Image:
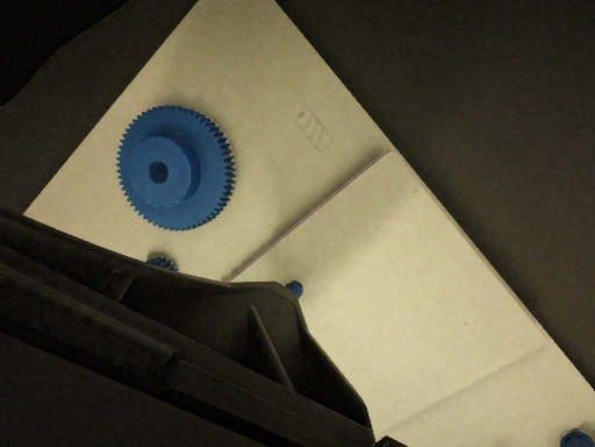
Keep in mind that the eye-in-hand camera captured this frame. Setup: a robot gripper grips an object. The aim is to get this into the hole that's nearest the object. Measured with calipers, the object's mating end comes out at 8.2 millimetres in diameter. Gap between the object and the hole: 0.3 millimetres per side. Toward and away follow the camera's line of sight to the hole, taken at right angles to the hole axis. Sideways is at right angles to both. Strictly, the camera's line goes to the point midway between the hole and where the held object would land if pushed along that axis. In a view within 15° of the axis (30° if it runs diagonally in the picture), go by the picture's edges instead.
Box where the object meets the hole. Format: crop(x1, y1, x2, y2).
crop(230, 240, 350, 360)
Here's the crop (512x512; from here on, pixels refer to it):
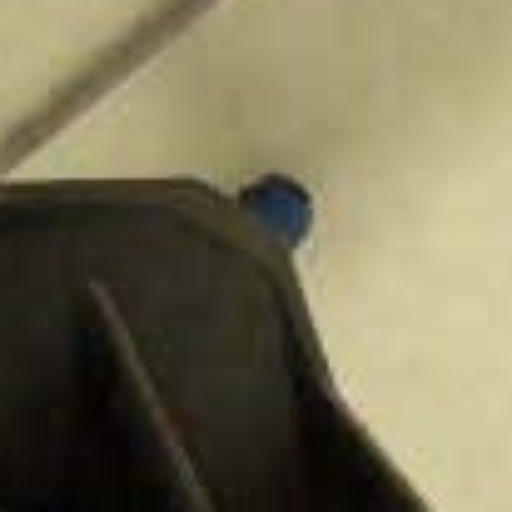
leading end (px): [271, 215]
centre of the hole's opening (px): [273, 212]
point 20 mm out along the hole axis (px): [227, 288]
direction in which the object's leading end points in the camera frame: [0.25, -0.26, 0.93]
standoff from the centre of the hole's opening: 1.7 mm
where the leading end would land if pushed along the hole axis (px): [274, 209]

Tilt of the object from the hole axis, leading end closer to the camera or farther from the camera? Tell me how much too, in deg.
Can't tell exactly from this view: somewhere between 16 degrees closer and 20 degrees farther. I'd look again from closer, or from another side.
